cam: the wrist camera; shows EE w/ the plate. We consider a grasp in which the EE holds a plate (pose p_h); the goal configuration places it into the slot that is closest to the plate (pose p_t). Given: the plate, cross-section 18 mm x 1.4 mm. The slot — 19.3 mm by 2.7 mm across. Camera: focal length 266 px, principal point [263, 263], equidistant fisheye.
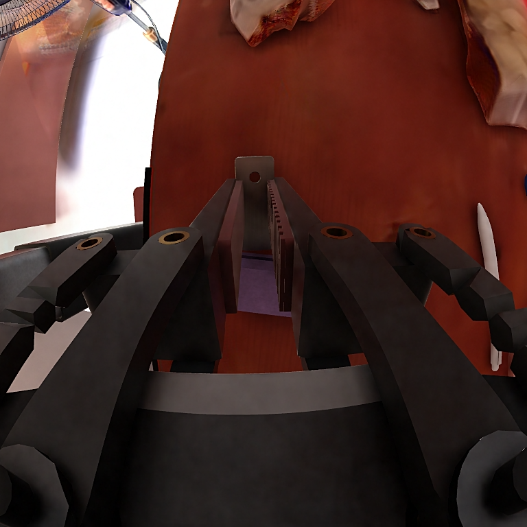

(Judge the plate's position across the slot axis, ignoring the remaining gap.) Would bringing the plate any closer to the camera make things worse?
No
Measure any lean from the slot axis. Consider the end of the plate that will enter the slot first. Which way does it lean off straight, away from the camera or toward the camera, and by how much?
Toward the camera, 4°
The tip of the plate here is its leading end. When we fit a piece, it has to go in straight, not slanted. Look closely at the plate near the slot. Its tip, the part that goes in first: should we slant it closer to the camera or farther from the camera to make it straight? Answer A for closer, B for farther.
B
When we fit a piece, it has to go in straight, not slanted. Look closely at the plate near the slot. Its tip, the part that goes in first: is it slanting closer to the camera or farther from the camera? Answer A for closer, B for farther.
A
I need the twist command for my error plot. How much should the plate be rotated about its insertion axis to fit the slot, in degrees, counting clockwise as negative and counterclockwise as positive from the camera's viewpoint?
-12°
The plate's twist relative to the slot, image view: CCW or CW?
CCW
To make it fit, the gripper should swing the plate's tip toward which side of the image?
Left
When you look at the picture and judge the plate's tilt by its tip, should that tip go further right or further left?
The tip should go further left.
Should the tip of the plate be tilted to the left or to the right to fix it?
The tip should be tilted to the left.
